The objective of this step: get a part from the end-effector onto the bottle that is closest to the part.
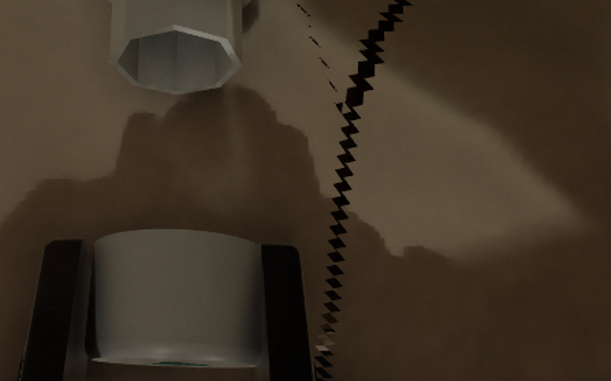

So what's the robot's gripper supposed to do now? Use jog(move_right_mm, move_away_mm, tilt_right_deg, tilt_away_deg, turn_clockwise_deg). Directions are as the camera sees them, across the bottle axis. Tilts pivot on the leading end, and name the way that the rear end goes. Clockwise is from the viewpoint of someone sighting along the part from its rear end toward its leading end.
jog(-1.9, -3.9, 1, 1, 0)
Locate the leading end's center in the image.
x=180, y=251
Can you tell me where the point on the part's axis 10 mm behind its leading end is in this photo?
x=177, y=309
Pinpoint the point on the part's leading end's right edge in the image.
x=264, y=255
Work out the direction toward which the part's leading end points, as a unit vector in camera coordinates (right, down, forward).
[0.04, -0.95, 0.30]
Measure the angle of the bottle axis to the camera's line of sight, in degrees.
60
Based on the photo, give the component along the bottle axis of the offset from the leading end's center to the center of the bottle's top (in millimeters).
35
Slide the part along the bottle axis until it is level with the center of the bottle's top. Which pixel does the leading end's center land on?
x=185, y=75
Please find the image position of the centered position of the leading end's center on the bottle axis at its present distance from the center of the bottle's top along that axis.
x=169, y=246
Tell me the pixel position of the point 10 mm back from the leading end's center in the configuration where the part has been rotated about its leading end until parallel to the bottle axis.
x=178, y=309
